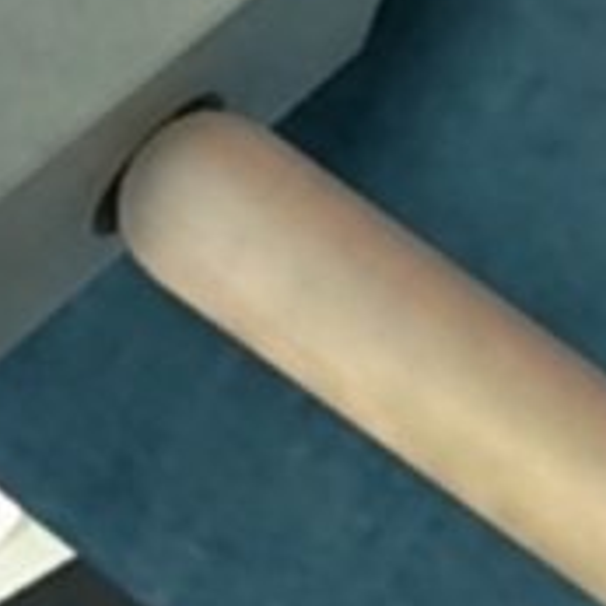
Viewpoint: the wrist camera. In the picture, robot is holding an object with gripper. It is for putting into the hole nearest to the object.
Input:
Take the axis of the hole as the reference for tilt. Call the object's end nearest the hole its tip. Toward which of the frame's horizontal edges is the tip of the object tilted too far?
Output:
Toward the bottom edge
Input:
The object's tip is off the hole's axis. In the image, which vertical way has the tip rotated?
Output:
Down
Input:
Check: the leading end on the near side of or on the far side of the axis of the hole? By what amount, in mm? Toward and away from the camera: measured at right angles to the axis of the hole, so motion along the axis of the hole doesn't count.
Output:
Near side, 4.5 mm
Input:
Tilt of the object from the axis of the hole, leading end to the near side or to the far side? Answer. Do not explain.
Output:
Far side
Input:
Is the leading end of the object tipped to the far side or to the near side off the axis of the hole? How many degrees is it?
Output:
Far side, 14°
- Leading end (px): (161, 168)
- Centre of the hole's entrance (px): (159, 164)
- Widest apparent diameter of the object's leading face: 155 px
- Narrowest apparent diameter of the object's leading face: 83 px
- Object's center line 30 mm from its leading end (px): (468, 396)
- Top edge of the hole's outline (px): (225, 92)
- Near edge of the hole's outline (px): (138, 146)
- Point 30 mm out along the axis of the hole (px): (454, 423)
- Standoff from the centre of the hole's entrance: 1.4 mm
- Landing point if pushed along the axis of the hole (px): (146, 155)
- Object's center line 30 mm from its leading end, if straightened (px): (463, 432)
